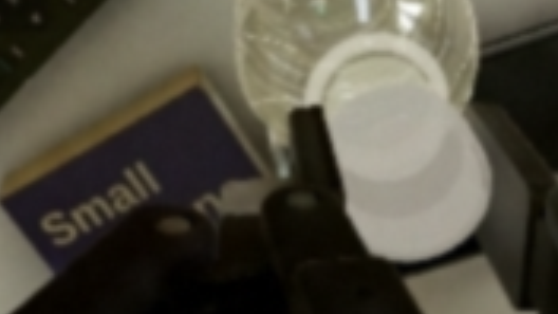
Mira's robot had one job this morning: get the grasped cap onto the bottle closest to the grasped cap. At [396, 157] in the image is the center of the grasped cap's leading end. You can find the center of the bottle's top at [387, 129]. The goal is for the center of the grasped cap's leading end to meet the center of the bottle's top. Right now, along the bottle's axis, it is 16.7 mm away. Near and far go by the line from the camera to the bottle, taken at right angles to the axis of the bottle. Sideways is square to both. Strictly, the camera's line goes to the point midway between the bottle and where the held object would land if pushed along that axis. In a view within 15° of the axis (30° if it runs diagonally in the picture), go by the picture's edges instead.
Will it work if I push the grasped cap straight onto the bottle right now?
No. Shift the grasped cap 2.2 mm away from the viewer. Then guide it straight on.
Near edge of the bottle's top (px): [367, 78]
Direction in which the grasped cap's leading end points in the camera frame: [0.00, -0.28, 0.96]
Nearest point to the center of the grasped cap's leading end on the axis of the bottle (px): [402, 166]
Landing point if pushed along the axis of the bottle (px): [381, 121]
